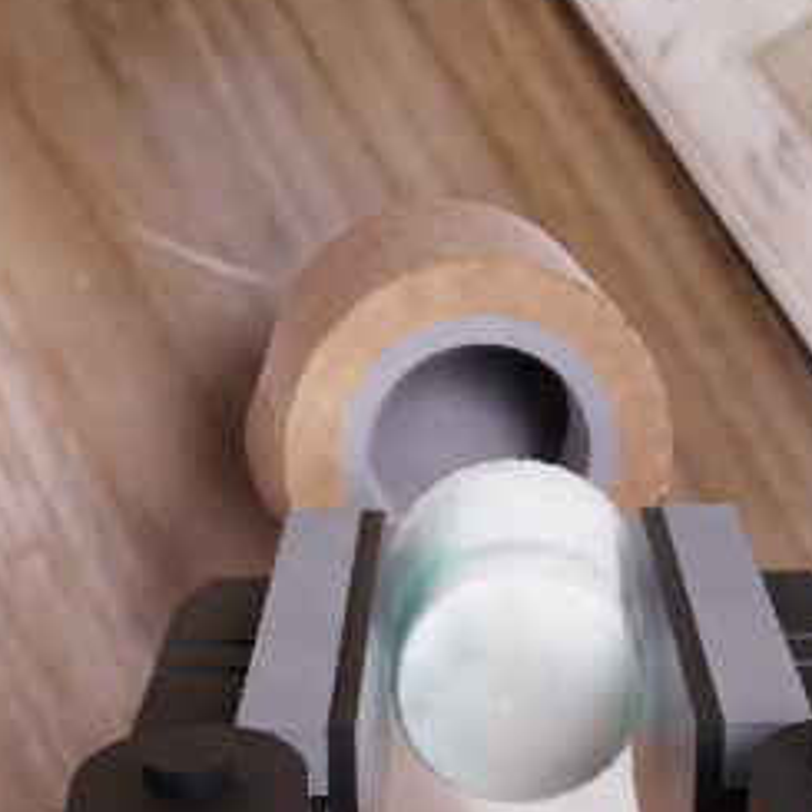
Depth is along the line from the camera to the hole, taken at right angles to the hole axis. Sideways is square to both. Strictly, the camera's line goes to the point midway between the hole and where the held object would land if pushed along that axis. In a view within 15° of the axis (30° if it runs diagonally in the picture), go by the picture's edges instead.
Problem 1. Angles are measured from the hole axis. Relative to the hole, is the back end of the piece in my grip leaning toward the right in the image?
No

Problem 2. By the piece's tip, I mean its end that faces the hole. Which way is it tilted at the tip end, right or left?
right

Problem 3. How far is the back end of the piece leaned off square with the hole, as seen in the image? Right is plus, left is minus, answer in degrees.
-6.6°

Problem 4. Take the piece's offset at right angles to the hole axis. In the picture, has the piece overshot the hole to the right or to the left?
It has overshot to the left.

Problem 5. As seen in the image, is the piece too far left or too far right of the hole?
Too far left

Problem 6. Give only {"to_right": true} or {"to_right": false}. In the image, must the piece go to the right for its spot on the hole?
{"to_right": true}
